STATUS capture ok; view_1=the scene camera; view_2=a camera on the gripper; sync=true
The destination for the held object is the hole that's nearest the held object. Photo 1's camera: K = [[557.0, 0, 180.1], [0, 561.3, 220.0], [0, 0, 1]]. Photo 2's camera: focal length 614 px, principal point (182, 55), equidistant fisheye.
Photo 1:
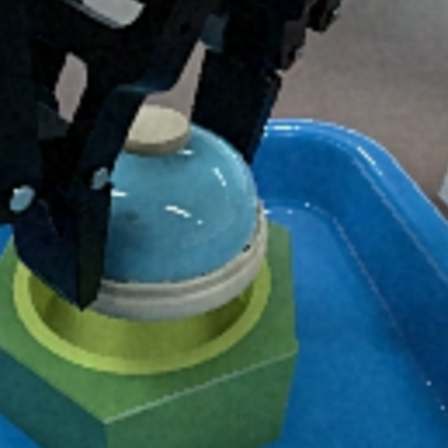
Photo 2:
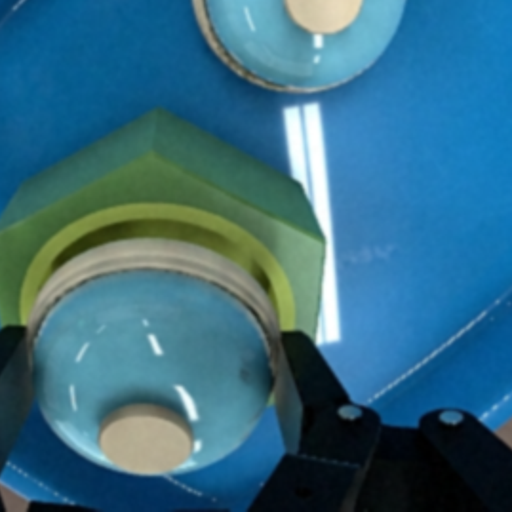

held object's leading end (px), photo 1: (152, 240)
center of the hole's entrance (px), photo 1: (143, 269)
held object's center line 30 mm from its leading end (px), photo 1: (151, 153)
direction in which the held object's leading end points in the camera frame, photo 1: [-0.02, 0.79, 0.61]
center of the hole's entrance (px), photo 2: (156, 326)
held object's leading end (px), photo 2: (154, 343)
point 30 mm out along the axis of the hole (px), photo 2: (150, 394)
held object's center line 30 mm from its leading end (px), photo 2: (147, 419)
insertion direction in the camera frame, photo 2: [0.01, -0.19, 0.98]
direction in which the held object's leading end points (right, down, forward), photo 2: [0.01, -0.19, 0.98]
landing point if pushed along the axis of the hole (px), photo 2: (156, 313)
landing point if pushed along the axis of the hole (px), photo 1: (153, 275)

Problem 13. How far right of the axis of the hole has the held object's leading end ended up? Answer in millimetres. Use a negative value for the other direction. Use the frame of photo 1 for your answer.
3.3

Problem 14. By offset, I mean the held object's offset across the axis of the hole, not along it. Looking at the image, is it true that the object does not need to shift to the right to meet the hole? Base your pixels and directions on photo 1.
Yes

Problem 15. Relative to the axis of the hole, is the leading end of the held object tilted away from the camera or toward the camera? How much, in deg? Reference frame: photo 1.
0 degrees

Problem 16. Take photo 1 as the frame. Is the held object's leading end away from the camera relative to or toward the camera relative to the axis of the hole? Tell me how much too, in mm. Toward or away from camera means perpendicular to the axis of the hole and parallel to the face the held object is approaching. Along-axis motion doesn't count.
toward, 3.1 mm

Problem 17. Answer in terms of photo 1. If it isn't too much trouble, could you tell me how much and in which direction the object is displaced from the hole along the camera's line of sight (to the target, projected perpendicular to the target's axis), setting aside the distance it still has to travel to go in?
3.1 mm toward the camera

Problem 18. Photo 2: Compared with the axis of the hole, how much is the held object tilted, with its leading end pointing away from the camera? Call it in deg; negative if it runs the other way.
0
